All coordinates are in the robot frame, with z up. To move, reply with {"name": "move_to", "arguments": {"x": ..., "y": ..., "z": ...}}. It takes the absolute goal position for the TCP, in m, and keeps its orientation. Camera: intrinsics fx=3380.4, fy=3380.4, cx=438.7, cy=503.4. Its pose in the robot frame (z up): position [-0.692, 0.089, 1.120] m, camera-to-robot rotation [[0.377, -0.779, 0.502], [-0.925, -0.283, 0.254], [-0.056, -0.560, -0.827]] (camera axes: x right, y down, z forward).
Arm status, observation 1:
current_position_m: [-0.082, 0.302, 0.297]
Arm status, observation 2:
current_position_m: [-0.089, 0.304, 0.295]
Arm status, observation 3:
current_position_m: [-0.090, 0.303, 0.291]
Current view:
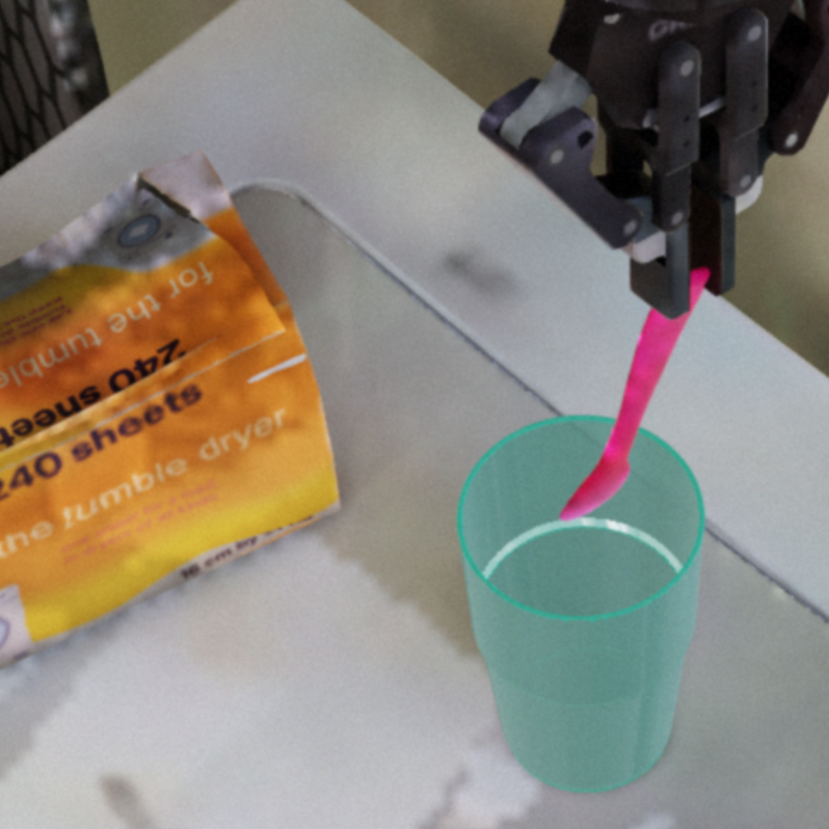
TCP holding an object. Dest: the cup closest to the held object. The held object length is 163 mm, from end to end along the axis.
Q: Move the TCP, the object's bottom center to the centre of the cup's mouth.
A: {"name": "move_to", "arguments": {"x": -0.090, "y": 0.303, "z": 0.290}}
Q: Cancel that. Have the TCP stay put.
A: {"name": "move_to", "arguments": {"x": -0.090, "y": 0.303, "z": 0.291}}
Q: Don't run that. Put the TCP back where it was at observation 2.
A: {"name": "move_to", "arguments": {"x": -0.089, "y": 0.304, "z": 0.295}}
